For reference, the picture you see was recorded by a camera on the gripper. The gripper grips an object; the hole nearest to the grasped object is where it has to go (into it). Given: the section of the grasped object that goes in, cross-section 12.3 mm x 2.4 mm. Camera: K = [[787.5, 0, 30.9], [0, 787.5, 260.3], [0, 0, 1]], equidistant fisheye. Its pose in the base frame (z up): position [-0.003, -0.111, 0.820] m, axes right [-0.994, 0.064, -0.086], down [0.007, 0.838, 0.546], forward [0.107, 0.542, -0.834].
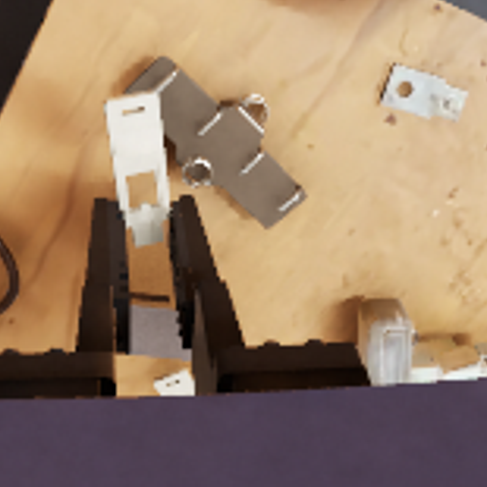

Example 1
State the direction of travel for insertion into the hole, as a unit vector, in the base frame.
[0.12, 0.99, 0.00]
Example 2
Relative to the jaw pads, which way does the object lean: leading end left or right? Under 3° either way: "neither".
Right
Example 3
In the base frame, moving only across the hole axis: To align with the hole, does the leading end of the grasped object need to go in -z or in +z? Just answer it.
+z
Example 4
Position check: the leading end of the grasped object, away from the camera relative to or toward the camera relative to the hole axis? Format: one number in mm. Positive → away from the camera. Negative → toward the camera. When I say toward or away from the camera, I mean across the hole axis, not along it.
5
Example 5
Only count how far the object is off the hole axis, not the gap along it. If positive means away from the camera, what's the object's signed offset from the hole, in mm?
+5 mm
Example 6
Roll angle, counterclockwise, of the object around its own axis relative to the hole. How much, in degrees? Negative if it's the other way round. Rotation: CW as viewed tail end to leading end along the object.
11
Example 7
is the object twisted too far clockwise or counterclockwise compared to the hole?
counterclockwise
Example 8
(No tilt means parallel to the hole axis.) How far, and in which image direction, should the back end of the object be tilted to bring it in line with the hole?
13° to the right
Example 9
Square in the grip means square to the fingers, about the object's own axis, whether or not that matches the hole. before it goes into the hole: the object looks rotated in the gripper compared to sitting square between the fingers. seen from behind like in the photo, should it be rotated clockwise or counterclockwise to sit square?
clockwise
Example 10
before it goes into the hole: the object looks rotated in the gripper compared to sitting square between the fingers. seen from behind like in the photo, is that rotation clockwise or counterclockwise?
counterclockwise
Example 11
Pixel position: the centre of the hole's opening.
(144, 297)
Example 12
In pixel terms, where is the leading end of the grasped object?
(148, 242)
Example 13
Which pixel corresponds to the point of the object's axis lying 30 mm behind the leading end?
(135, 132)
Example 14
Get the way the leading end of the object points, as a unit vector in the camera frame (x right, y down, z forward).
[0.18, 0.82, 0.54]
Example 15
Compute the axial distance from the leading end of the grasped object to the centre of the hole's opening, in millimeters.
13 mm
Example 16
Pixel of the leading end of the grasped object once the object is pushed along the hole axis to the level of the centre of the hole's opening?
(141, 284)
